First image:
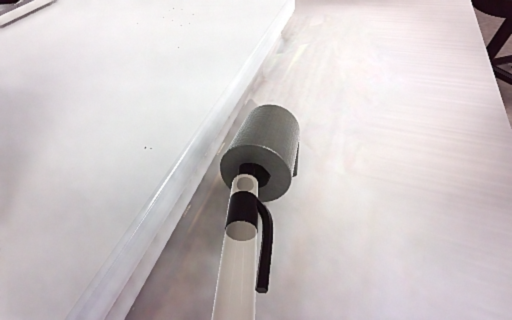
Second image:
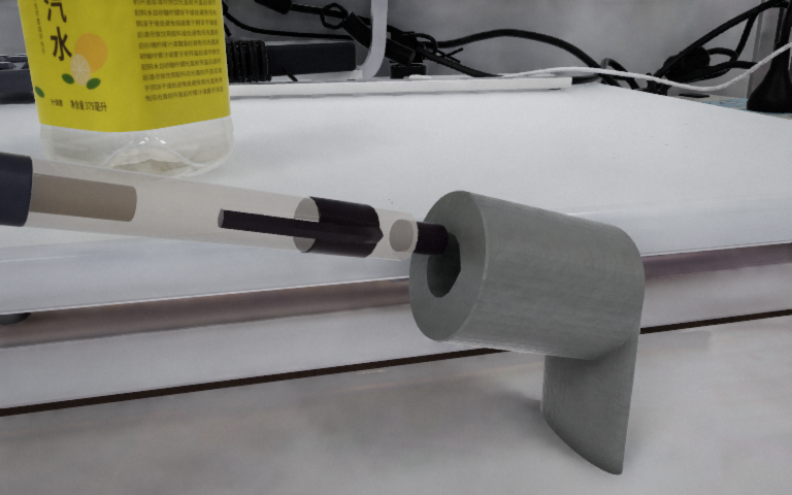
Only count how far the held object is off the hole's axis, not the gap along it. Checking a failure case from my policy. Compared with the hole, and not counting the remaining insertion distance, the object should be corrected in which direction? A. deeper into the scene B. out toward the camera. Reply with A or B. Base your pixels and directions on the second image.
B

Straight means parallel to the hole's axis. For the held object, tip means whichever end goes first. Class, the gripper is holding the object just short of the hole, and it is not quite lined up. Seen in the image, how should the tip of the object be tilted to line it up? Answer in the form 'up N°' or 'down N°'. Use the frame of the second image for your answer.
down 3°

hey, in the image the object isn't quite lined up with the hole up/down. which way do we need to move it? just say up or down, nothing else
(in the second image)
down

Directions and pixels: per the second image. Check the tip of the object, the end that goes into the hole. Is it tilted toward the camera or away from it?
Away from it

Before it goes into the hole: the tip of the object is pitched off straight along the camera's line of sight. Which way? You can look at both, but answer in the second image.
Away from the lens
